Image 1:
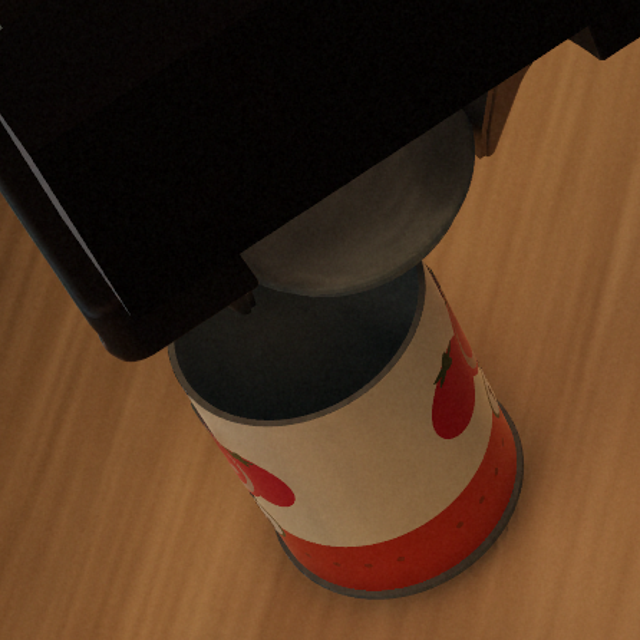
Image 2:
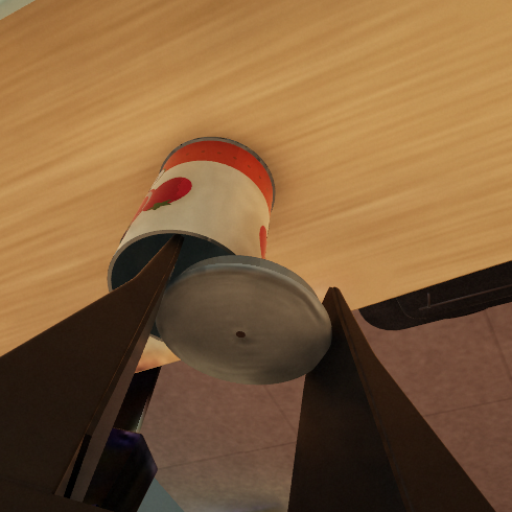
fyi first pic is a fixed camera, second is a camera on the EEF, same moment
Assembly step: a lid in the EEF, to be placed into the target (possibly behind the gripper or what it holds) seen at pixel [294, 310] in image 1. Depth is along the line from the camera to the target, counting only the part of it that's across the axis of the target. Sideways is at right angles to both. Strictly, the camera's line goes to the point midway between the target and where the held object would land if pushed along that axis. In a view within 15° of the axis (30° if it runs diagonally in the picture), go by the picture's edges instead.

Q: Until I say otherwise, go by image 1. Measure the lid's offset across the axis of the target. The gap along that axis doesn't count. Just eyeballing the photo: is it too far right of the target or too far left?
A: It's too far right.
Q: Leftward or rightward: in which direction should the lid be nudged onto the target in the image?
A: Leftward
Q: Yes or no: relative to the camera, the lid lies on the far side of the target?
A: Yes
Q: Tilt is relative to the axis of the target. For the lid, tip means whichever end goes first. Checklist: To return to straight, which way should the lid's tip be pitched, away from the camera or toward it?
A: The tip should be pitched 6° toward the camera.
